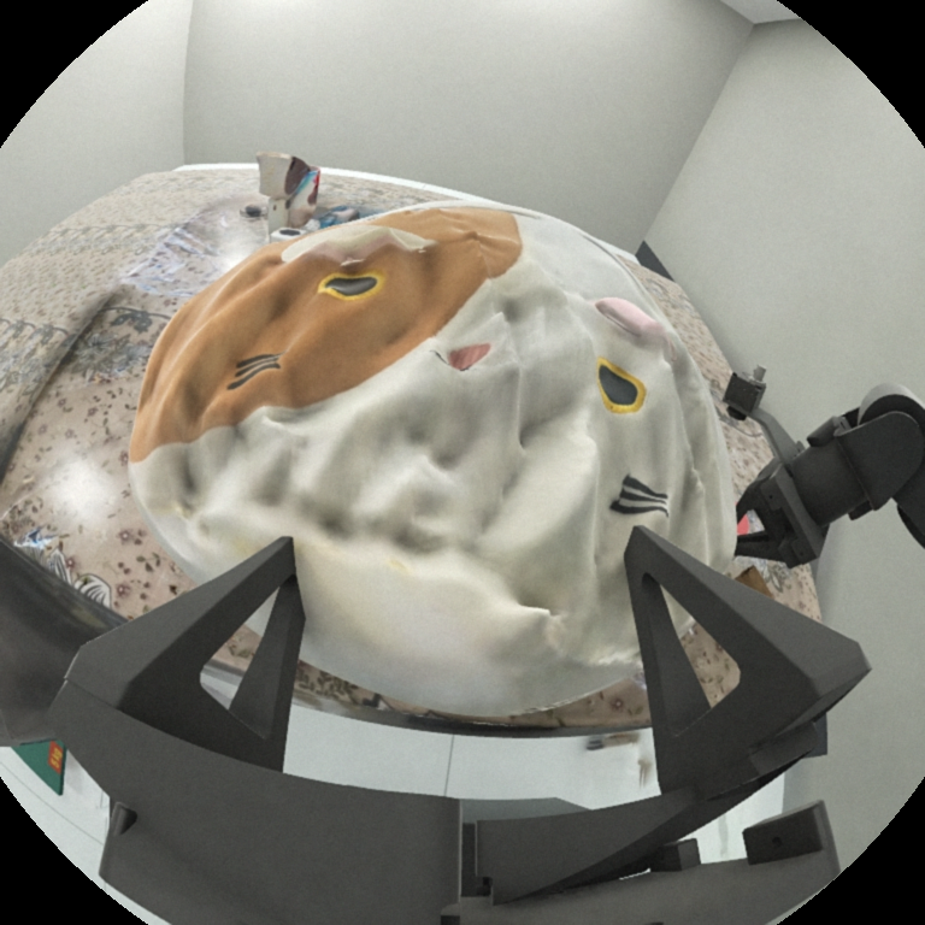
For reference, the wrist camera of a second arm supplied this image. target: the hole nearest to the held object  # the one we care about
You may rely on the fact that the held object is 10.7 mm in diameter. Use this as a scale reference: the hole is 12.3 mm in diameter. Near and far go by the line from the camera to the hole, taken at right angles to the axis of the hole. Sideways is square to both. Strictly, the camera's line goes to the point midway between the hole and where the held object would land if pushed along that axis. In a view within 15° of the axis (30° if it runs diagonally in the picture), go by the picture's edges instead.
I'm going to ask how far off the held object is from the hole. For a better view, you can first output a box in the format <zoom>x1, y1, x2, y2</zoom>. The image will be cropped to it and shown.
<zoom>670, 500, 800, 630</zoom>
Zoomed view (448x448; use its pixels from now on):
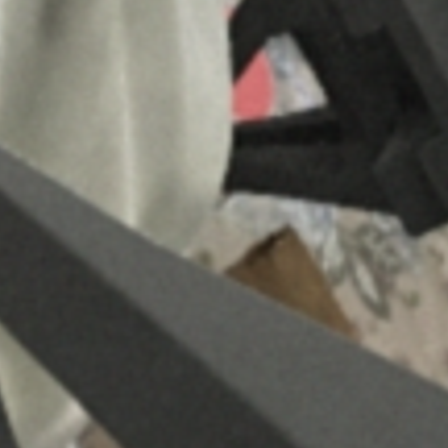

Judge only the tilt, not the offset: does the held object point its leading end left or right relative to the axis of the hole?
right

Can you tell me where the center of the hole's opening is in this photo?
[263, 247]

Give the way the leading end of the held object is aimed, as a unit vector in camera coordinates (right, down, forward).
[0.55, 0.45, -0.71]

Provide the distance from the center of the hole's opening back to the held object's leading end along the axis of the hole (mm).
16.8

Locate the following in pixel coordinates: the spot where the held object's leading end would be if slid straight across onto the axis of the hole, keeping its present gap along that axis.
[231, 194]

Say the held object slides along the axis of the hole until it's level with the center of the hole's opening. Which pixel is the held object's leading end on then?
[262, 248]
